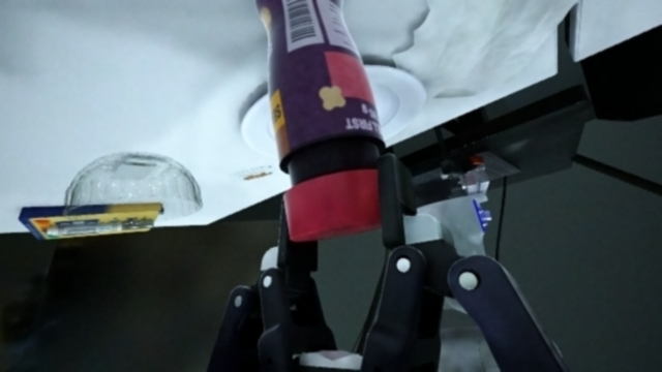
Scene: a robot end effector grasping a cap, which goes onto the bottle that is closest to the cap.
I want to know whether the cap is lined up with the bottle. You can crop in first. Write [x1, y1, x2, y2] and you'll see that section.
[260, 130, 420, 290]
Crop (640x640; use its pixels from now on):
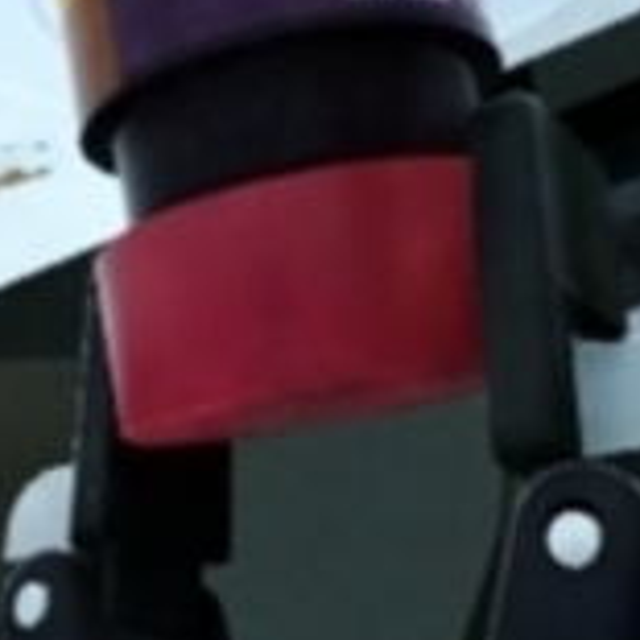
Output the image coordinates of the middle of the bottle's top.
(312, 209)
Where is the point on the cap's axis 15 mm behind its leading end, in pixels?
(337, 359)
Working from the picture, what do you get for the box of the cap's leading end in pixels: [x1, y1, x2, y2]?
[96, 155, 529, 286]
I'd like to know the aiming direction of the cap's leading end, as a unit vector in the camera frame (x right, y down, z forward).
[-0.18, -0.95, 0.24]
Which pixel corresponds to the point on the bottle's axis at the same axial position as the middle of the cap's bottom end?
(316, 229)
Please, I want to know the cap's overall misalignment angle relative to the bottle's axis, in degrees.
1°
